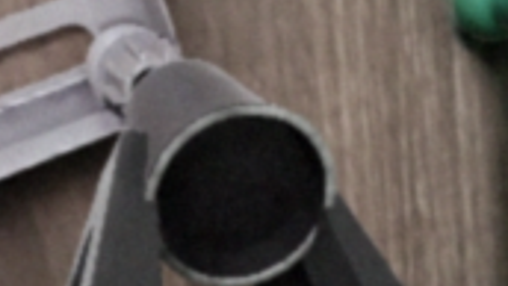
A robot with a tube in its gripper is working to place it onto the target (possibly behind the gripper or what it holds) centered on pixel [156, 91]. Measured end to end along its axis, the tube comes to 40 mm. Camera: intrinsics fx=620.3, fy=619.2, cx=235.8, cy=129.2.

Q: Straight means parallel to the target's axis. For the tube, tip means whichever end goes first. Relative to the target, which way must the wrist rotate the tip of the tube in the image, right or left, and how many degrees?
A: Left, 2 degrees
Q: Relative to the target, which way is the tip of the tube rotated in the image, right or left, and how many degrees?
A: Right, 2 degrees
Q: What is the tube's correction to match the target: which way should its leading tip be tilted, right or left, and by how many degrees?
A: Left, 2 degrees
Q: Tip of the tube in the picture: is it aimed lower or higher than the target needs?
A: higher
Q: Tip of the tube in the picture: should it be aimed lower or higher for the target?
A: lower
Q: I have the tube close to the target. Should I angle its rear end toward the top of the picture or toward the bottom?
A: Top
